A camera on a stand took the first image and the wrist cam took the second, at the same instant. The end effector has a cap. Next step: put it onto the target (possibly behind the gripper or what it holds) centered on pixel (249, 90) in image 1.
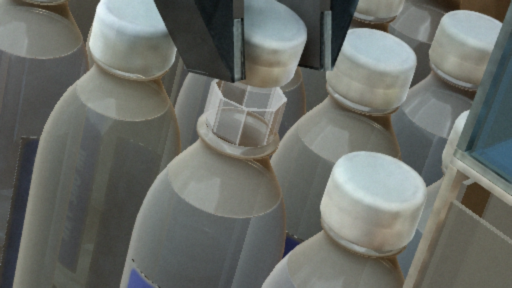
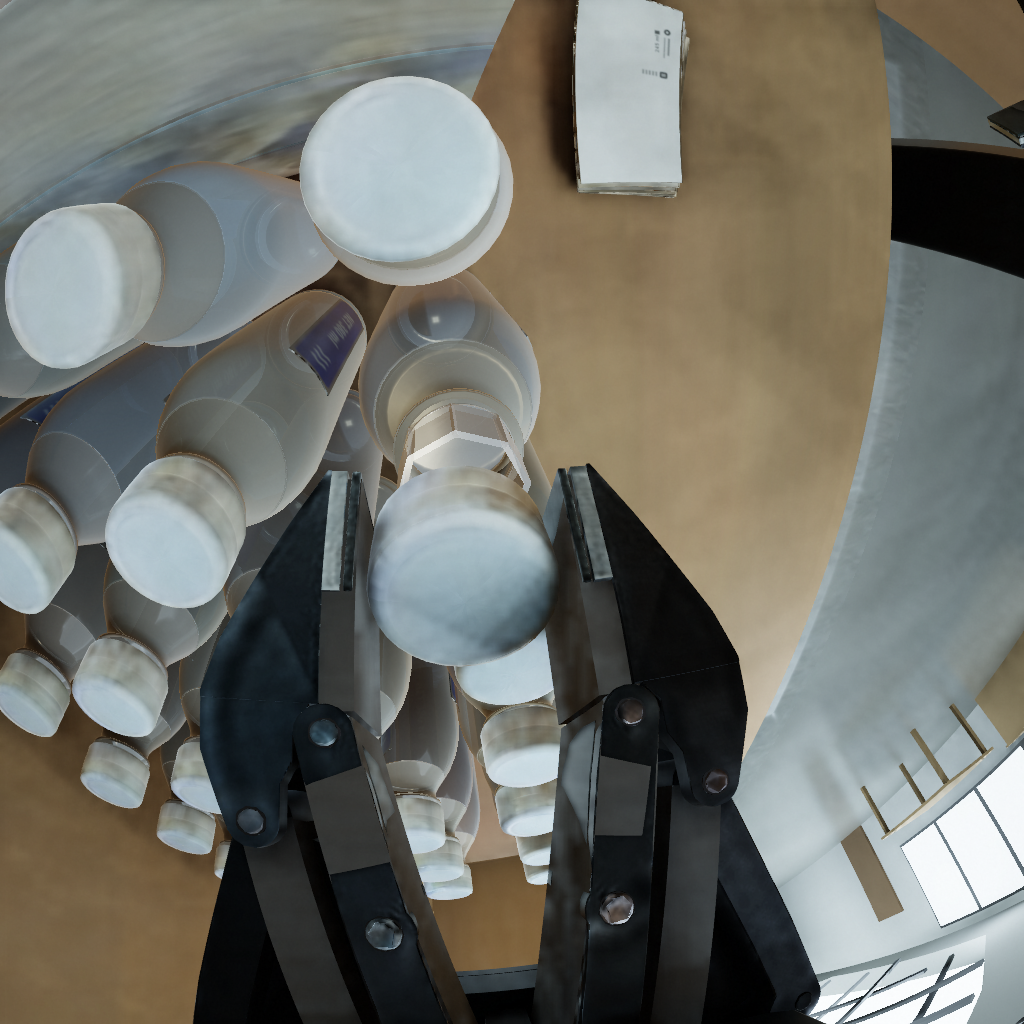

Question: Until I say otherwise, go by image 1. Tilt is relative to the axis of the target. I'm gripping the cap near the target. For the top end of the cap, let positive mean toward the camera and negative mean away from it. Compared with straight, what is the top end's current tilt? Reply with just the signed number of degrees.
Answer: 3
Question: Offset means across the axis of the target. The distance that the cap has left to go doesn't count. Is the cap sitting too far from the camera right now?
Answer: Yes
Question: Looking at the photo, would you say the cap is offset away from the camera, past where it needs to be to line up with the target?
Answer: Yes
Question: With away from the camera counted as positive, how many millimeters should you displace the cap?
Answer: -5.4 mm
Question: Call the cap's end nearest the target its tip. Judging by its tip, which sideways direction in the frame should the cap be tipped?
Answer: Right
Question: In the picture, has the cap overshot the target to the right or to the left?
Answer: It has overshot to the left.
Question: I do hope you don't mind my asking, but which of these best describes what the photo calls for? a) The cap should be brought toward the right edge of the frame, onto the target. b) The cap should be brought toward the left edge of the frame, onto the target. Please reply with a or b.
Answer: a
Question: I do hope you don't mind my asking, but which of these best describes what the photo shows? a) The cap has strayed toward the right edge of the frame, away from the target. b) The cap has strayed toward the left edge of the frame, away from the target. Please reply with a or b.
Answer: b
